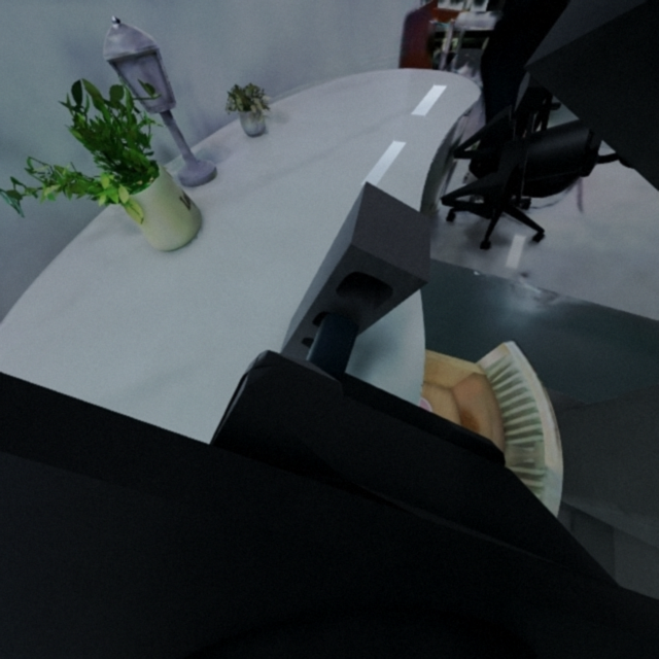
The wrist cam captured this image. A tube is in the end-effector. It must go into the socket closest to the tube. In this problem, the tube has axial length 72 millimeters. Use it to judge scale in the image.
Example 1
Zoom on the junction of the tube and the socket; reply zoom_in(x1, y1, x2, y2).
zoom_in(280, 290, 400, 410)
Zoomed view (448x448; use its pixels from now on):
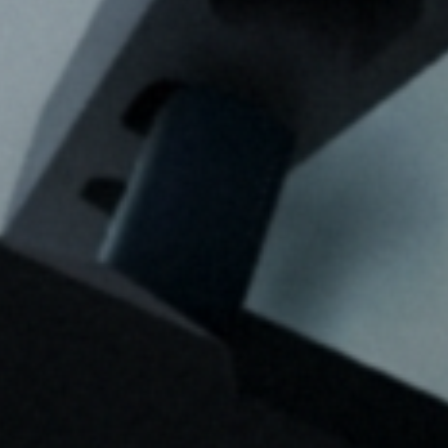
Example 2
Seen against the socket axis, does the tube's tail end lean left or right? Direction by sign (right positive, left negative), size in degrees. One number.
-7
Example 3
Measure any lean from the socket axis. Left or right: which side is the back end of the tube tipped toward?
Left
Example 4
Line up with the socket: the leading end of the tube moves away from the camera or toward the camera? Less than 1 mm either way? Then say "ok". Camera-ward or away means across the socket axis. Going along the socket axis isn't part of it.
Away
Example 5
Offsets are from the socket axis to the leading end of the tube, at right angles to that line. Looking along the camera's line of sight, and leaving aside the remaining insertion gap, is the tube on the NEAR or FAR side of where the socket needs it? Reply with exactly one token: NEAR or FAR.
NEAR
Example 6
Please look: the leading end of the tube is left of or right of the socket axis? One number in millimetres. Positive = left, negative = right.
-4.6
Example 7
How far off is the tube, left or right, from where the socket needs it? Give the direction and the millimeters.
4.6 mm right
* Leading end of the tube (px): (229, 123)
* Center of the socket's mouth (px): (200, 125)
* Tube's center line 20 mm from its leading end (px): (188, 233)
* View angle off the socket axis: 60°
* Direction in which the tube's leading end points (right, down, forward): [0.33, -0.84, 0.42]
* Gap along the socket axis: 3.2 mm
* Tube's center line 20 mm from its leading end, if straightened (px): (204, 235)
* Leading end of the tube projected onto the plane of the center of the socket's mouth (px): (232, 107)
